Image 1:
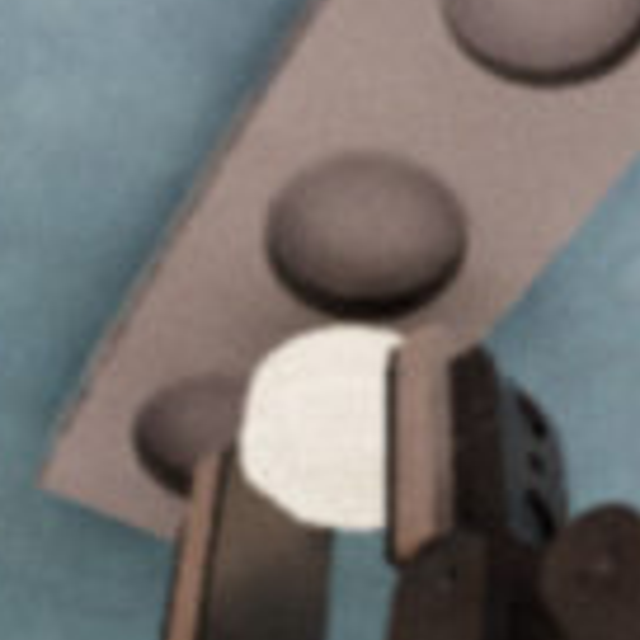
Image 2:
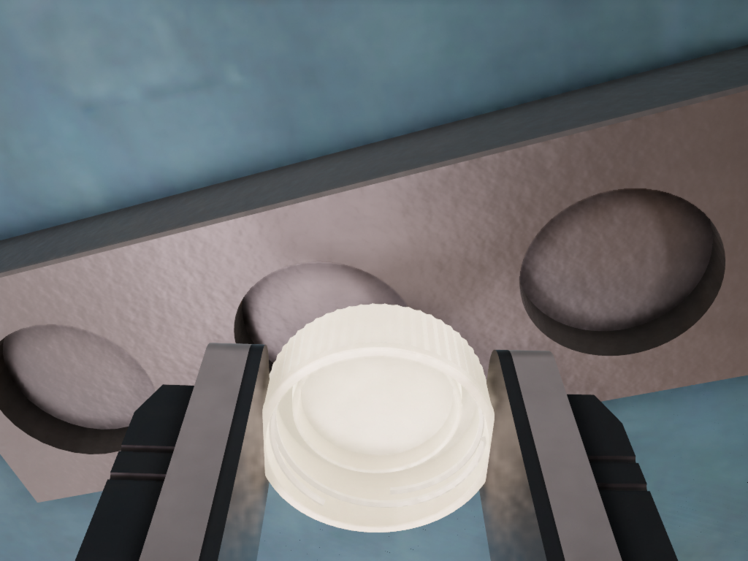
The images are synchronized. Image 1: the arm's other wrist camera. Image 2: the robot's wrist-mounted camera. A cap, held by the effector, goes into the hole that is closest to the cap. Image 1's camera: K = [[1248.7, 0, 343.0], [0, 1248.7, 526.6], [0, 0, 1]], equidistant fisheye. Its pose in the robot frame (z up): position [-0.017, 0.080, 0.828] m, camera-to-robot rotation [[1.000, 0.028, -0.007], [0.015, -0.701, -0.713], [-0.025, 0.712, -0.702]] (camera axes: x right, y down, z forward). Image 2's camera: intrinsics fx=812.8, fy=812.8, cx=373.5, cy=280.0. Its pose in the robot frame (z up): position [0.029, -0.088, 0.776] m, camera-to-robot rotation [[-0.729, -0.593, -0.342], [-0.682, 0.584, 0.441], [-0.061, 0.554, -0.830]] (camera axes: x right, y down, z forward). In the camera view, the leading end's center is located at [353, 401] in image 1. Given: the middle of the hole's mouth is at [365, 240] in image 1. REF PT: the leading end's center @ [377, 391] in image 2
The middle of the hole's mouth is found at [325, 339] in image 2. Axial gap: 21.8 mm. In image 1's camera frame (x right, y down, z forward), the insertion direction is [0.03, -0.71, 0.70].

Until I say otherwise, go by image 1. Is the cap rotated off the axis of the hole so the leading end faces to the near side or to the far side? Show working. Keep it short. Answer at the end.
If it were straight, the cap would be seen about 40° from end-on
It's seen about 45° from end-on
Its back end leans 45 - 40 = 5° to the far side, so its leading end points to the near side
Answer: Near side
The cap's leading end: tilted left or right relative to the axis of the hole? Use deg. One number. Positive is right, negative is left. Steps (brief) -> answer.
Leading end at [353, 401]
10 mm back along its center line: [351, 453]
If it were straight, that would be at [351, 448]
The difference has a component of 0.4 px left
At about 7.46 px/mm, that's 0.4 / 7.46 = 0.1 mm
Its back end leans asin(0.1 / 10) = 1° that way, so its leading end points right
Answer: 1
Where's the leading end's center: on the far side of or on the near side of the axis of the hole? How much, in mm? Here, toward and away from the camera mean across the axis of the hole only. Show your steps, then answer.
Image 1: leading end at [353, 401], hole at [365, 240]
Image 2: leading end at [377, 391], hole at [325, 339]
Let g be the gap along the axis, d the offset away from image 1's camera, and s the offset to the right in image 1
s ≈ -1.2 mm
In image 1 it looks 22.5 mm out along the axis: 0.53 g + 0.85 d = 22.5
In image 2 it looks 5.7 mm out along the axis: 0.62 g - 0.66 d - 0.43 s = 5.7
Solving: g = 22.0 mm, d = 12.8 mm
Answer: Far side, 12.8 mm
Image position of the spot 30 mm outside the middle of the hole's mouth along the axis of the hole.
[362, 365]
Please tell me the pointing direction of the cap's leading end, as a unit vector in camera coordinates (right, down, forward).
[0.03, -0.77, 0.64]
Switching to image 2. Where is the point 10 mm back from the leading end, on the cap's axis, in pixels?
[377, 442]
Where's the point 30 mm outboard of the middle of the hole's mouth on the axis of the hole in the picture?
[300, 479]
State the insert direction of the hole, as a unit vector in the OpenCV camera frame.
[0.06, -0.55, 0.83]
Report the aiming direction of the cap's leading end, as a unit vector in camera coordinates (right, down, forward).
[0.00, -0.51, 0.86]
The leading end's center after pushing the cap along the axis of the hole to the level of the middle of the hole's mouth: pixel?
[385, 298]
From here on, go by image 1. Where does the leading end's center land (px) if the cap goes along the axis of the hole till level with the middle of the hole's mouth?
[355, 310]
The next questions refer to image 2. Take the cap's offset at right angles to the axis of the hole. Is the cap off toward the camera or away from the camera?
toward the camera
